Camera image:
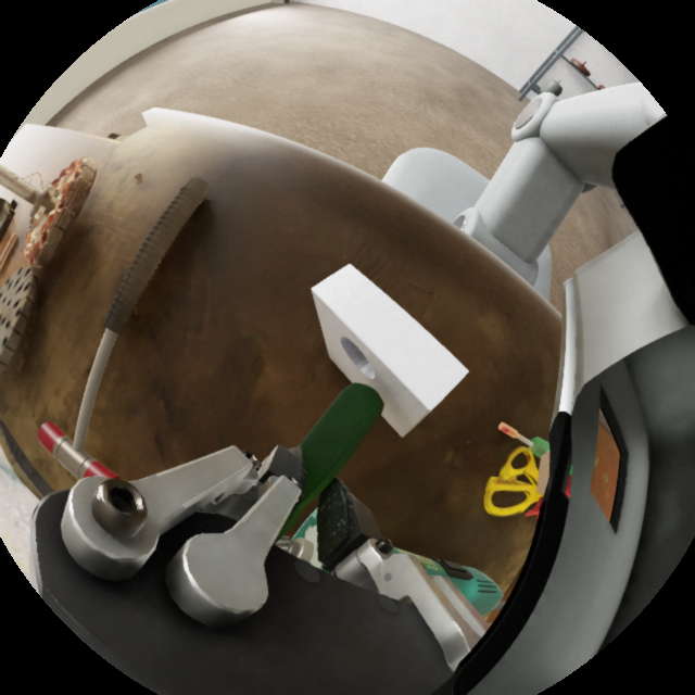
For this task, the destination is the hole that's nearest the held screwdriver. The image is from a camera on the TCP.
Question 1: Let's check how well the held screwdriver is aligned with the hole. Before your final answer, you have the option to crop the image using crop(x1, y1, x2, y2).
crop(270, 290, 470, 490)
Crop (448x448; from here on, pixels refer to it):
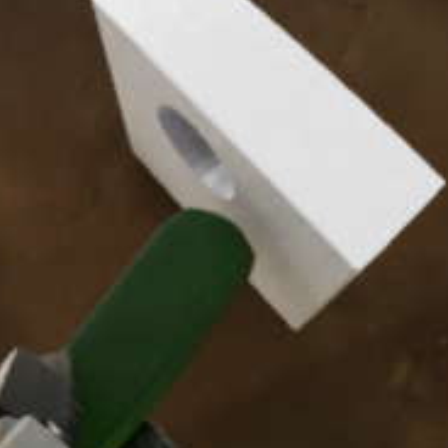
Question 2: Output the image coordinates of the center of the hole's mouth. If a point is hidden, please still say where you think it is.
(194, 152)
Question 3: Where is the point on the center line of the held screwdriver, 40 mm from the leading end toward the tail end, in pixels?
(120, 361)
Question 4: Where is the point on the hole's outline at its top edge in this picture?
(157, 106)
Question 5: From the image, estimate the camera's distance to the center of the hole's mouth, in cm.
14.6 cm
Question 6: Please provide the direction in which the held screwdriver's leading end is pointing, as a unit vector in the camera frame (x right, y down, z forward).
[0.60, -0.67, 0.44]
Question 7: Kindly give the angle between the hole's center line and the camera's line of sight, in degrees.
76 deg
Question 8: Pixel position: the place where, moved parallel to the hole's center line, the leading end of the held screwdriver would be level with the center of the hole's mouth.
(242, 214)
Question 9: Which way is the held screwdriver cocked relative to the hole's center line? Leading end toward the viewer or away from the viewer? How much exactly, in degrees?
away, 11 deg
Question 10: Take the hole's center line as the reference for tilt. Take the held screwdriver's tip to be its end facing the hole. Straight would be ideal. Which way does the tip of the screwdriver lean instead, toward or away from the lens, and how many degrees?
Away from the lens, 11°
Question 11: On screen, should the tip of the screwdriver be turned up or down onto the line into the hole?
down
